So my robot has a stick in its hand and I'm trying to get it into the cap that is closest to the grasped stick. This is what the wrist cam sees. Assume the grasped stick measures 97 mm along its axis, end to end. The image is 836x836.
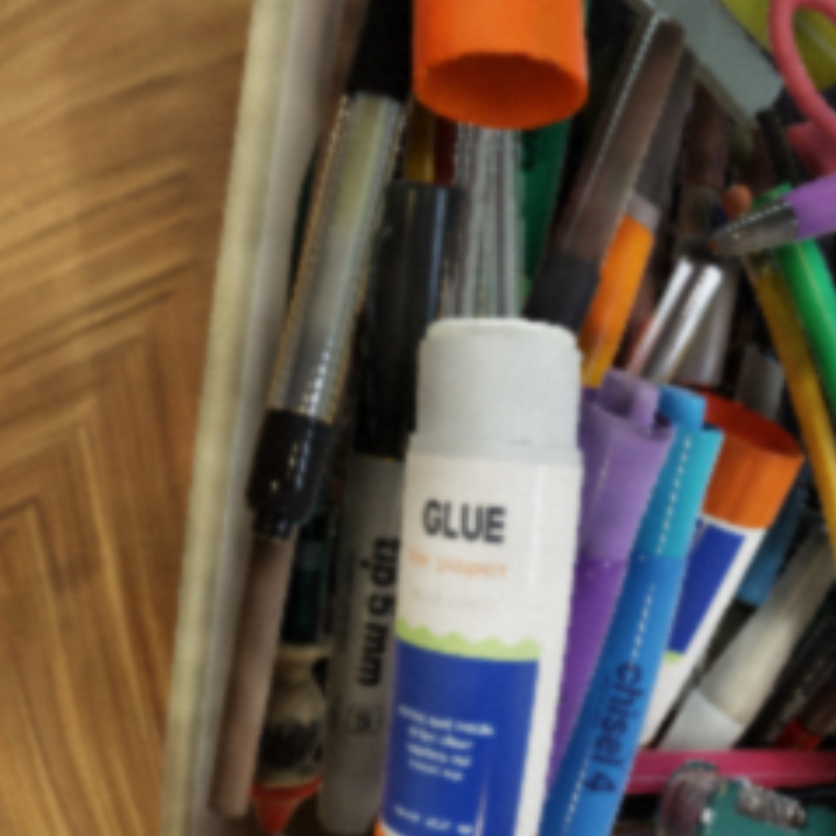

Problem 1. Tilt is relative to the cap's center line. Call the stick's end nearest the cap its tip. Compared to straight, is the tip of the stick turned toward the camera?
Yes
